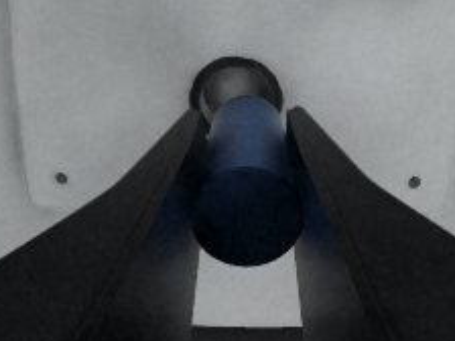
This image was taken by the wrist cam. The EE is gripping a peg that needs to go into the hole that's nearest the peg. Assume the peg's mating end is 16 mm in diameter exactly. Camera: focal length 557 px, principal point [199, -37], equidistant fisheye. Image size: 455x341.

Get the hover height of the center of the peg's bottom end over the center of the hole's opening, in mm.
7 mm
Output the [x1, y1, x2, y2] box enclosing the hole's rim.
[199, 67, 273, 134]
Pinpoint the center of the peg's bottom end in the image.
[247, 128]
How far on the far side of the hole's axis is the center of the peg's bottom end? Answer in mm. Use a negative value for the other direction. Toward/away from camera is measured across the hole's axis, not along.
4
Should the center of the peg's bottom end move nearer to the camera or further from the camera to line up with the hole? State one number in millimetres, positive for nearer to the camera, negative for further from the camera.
4
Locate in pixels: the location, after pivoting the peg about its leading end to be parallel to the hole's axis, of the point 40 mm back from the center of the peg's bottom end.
[245, 227]
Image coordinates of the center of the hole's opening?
[236, 101]
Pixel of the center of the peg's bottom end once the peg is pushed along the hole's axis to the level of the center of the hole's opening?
[247, 117]
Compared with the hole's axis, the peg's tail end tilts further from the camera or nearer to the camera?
nearer
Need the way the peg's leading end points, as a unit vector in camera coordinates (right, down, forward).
[0.09, 0.04, 0.99]
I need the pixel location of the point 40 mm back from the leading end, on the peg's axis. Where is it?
[244, 193]
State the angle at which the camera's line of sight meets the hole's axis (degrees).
21.2 deg
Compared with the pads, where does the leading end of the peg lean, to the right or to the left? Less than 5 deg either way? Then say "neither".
neither
